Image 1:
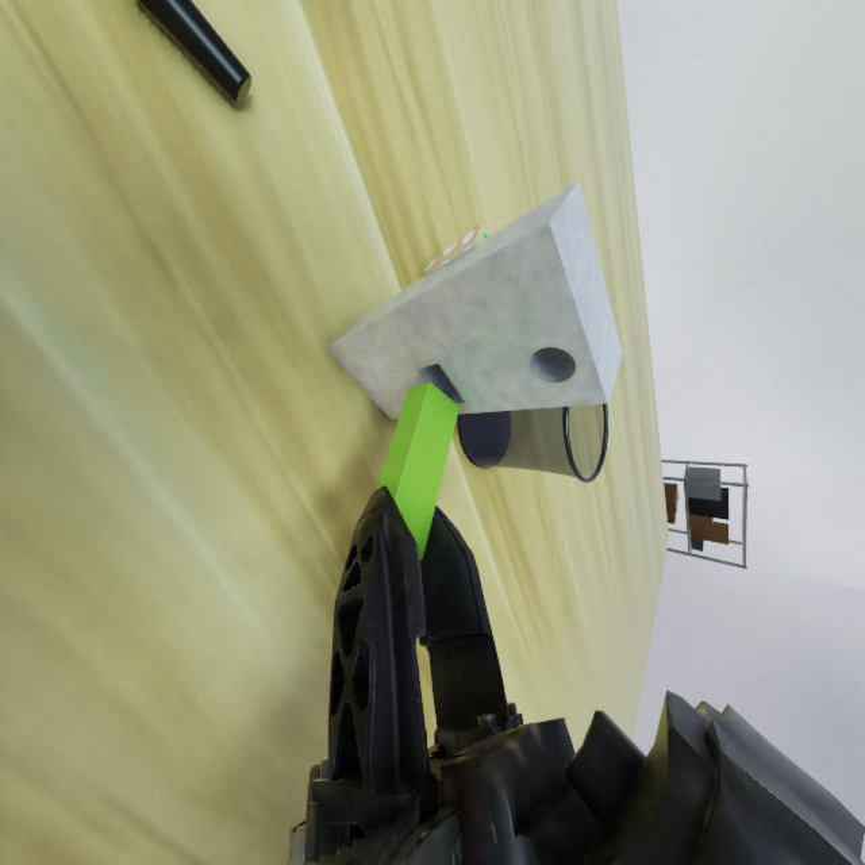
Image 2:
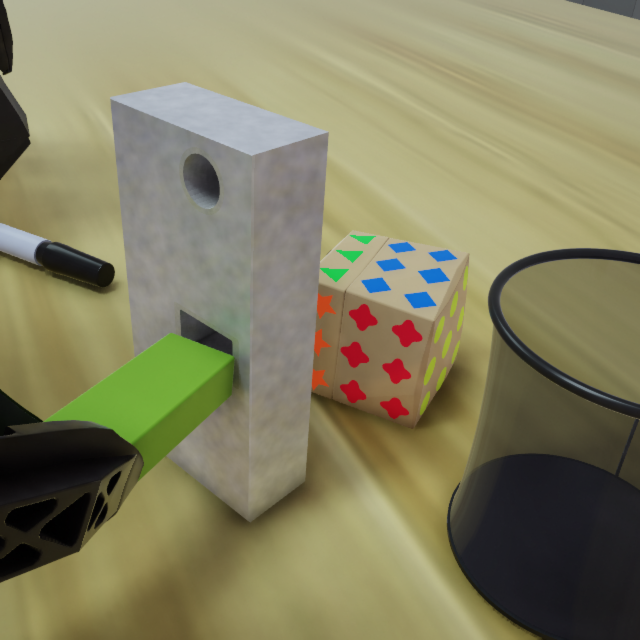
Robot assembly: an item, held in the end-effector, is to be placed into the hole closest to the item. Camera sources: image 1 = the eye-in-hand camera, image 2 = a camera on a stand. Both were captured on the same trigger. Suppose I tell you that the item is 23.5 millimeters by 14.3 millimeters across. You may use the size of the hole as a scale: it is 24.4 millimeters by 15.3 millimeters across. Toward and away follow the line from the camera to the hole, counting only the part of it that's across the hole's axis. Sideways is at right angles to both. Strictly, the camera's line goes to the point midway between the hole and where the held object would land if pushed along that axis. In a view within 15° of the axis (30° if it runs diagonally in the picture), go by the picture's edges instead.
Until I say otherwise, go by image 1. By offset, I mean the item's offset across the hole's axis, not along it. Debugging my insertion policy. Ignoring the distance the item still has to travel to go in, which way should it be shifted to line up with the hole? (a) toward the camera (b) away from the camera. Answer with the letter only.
a
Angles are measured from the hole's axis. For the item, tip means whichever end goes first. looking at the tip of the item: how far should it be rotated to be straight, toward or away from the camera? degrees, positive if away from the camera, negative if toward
+5°
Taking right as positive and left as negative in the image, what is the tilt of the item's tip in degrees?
-17°
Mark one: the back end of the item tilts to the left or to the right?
right
